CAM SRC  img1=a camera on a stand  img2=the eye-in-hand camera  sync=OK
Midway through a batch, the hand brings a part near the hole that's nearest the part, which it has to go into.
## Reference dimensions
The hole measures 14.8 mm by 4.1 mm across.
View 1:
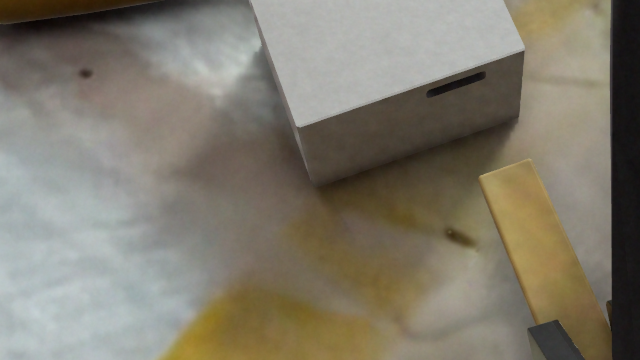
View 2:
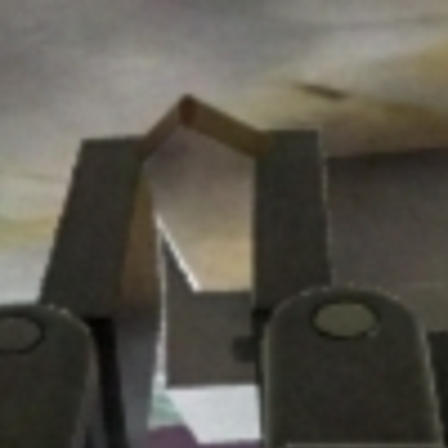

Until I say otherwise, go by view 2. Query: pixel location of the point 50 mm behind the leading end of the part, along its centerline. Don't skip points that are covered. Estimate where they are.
(209,180)
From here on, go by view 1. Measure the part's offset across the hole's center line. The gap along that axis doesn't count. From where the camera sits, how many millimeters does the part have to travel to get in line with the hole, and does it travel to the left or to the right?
2 mm, to the left
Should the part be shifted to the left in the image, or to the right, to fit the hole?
It should be shifted to the left.
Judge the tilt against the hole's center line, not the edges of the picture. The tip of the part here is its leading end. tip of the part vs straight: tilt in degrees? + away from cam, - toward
+4°
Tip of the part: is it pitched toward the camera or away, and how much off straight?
Away, 4°
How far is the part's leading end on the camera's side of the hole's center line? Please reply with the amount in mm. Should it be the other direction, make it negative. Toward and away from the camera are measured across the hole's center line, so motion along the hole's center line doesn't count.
-5
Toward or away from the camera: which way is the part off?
Away from the camera
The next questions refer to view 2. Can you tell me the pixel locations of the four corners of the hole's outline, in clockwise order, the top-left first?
(229,337), (331,330), (333,358), (231,364)
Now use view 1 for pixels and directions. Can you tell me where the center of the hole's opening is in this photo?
(456,84)
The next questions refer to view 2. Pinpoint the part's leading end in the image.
(243,278)
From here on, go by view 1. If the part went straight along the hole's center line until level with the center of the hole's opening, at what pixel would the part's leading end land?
(469,89)
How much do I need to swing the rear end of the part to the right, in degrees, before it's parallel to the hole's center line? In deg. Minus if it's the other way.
0
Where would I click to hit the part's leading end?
(503,168)
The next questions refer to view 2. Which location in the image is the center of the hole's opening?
(281,347)
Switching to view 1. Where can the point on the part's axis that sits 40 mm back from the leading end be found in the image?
(570,322)
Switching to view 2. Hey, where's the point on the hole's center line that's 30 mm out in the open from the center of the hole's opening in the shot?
(266,295)
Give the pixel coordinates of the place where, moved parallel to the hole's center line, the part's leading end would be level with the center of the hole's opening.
(257,318)
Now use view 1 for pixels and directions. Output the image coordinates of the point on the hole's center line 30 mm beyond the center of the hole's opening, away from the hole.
(503,194)
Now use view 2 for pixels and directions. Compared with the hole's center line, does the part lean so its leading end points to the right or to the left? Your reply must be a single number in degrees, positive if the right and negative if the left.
-1
